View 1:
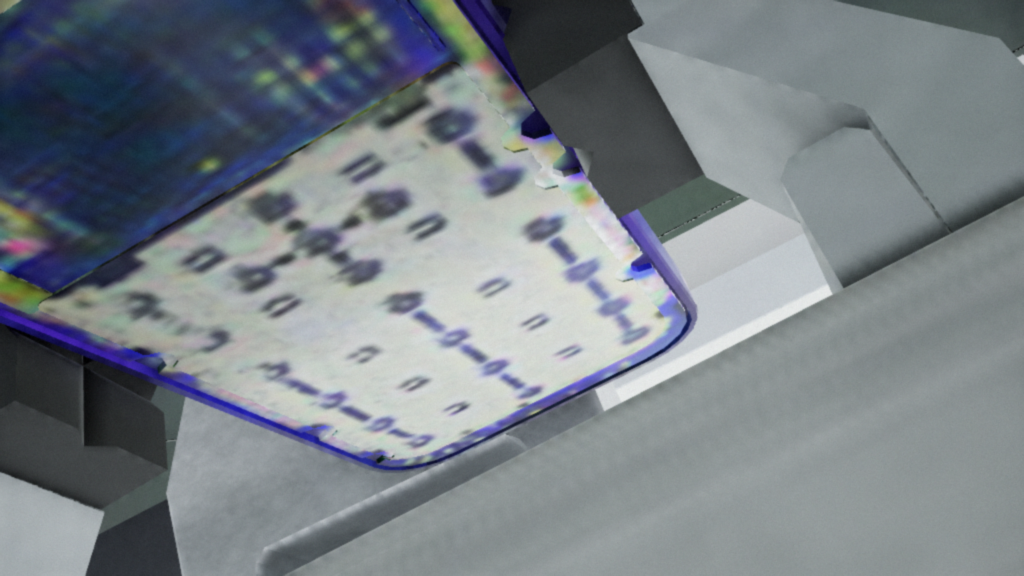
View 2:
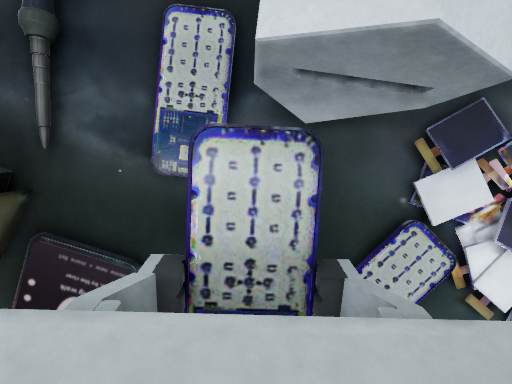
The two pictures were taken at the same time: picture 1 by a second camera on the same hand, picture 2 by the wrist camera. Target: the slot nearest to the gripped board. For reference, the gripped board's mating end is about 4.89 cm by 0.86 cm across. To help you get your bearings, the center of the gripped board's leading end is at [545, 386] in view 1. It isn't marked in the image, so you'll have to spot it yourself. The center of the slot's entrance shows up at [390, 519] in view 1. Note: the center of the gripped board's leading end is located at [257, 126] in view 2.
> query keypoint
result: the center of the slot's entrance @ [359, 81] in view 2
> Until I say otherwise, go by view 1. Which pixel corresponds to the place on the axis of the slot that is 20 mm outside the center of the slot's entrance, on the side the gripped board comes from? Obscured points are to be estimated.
[331, 494]
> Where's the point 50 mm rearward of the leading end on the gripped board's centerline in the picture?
[352, 243]
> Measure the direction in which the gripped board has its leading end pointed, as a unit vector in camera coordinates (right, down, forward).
[0.40, 0.36, 0.84]
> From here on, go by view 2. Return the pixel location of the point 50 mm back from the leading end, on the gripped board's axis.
[251, 257]
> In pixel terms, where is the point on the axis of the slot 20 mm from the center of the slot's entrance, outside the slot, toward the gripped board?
[350, 137]
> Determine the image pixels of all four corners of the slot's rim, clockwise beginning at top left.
[293, 67], [435, 87], [418, 94], [289, 76]
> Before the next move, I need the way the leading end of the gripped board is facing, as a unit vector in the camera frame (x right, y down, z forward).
[0.05, -0.99, -0.12]
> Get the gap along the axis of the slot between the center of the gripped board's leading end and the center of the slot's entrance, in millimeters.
20 mm
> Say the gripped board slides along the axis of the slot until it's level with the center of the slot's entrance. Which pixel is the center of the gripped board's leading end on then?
[264, 69]
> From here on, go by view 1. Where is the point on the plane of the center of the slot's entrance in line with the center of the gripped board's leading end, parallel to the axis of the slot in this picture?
[583, 424]
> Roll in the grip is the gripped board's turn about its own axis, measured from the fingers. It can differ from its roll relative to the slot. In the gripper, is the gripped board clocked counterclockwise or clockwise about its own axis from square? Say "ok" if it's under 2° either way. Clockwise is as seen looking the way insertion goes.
ok
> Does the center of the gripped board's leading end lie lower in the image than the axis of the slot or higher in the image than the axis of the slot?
Higher
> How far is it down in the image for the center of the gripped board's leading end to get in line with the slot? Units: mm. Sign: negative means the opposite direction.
13
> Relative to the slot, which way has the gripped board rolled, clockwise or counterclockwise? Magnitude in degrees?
Clockwise, 1°
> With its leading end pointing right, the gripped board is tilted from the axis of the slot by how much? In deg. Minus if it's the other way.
5
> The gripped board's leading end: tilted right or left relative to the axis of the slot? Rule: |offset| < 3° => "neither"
Right
